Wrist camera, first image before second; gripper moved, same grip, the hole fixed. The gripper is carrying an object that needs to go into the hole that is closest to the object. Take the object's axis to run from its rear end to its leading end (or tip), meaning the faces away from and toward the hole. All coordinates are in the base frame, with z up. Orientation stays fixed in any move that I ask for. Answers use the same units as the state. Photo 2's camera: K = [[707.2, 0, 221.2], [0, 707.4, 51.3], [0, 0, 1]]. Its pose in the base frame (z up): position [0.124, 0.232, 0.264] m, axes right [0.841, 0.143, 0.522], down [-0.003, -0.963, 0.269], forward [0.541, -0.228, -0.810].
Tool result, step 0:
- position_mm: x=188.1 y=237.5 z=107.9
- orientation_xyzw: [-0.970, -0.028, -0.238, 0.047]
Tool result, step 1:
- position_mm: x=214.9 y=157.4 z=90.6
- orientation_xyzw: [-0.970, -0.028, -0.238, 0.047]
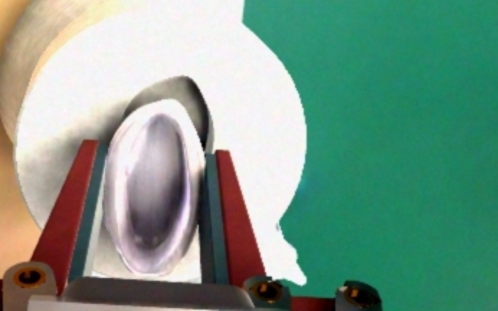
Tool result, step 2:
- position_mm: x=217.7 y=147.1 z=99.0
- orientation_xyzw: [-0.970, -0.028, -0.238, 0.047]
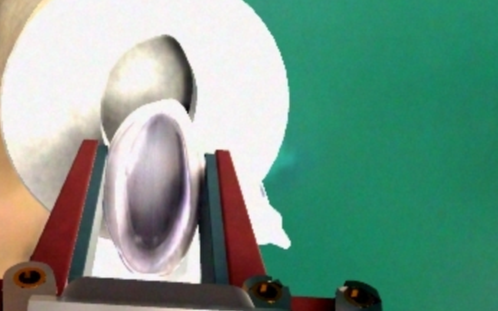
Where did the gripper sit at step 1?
x=214.9 y=157.4 z=90.6

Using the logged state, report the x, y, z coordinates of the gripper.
x=217.7 y=147.1 z=99.0

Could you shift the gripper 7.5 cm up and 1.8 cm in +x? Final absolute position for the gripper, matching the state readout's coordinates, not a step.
x=235.7 y=147.1 z=174.0
